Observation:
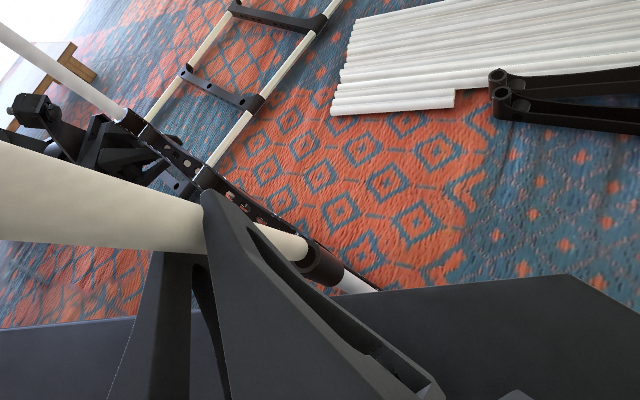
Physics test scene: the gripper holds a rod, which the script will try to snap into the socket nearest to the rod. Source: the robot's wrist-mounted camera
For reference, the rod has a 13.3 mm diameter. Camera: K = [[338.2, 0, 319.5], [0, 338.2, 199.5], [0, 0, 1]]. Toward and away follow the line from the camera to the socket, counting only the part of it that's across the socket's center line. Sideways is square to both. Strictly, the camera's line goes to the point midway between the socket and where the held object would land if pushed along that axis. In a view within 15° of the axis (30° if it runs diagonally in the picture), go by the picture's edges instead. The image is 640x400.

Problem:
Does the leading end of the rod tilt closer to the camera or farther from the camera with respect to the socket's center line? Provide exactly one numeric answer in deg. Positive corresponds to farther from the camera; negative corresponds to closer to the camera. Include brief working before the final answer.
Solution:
Leading end at [296, 248]
50 mm back along its center line: [261, 241]
If it were straight, that would be at [239, 213]
The difference has a component of 28.4 px closer to the camera
At about 1.75 px/mm, that's 28.4 / 1.75 = 16.2 mm
Its rear end leans asin(16.2 / 50) = 19° that way, so its leading end points farther from the camera
Answer: 19
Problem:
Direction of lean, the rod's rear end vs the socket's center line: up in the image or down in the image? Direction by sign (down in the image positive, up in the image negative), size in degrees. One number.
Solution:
6
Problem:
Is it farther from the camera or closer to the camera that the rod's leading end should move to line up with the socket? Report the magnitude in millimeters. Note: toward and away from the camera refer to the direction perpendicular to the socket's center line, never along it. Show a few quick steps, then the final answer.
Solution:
Leading end at [296, 248], socket at [304, 256]
Gap along the axis ≈ 4.8 mm
Pushed straight in, it lands at [300, 251]
Its miss has a component of 6.4 px farther from the camera
Scale that way ≈ 1.5 px/mm
Offset = 6.4 / 1.5 = 4.3 mm
Answer: closer, 4.3 mm
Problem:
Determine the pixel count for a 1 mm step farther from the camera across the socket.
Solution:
1.5
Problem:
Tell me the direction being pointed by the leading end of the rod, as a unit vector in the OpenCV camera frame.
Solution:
[0.22, 0.19, 0.96]
